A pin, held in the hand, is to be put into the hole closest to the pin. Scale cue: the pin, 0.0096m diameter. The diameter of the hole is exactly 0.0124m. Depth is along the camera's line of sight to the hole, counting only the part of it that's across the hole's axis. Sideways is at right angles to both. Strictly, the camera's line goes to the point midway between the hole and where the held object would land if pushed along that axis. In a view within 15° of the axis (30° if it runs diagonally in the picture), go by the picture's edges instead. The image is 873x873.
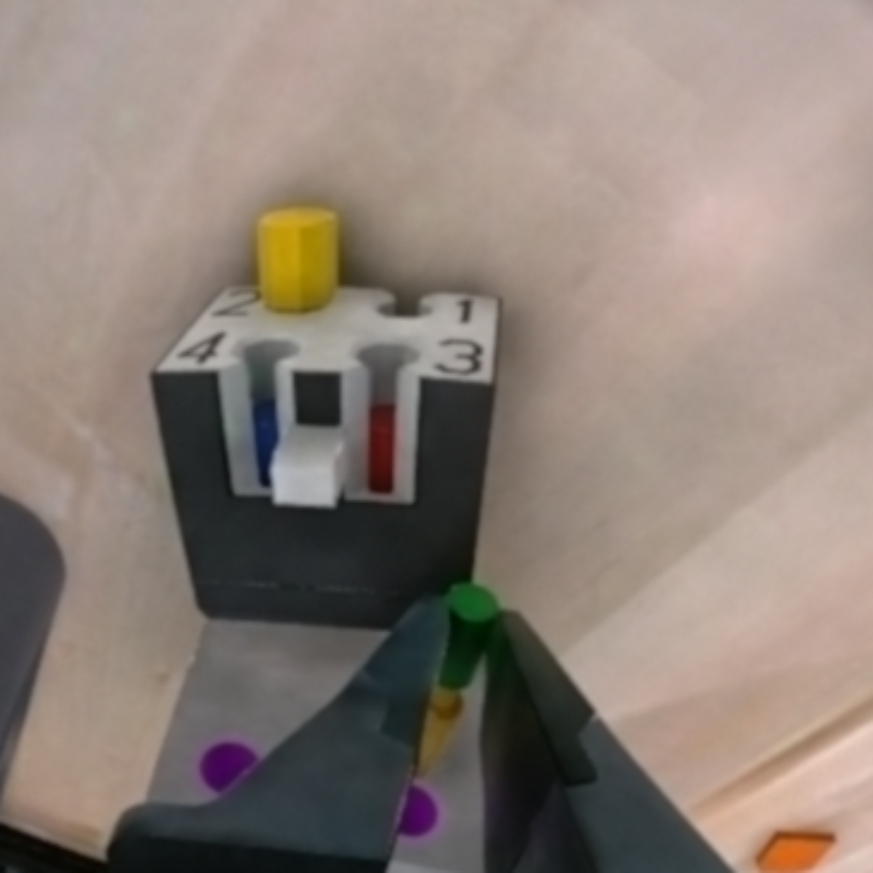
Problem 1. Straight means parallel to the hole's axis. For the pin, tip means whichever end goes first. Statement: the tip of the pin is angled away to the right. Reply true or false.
true
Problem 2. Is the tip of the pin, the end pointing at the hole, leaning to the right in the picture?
Yes
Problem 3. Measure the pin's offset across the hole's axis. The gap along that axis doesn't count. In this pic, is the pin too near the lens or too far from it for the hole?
Too far
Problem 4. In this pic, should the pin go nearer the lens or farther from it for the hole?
Nearer
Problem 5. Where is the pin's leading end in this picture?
(418,775)
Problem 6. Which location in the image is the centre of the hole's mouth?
(408,809)
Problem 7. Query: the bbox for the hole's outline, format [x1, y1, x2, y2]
[382, 786, 434, 834]
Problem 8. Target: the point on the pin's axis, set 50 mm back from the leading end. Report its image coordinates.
(466,623)
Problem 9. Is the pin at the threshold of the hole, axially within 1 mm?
yes
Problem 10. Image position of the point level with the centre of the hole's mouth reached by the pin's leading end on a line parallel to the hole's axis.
(417,777)
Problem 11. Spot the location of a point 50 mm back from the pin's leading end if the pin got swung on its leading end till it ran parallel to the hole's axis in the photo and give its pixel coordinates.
(496,633)
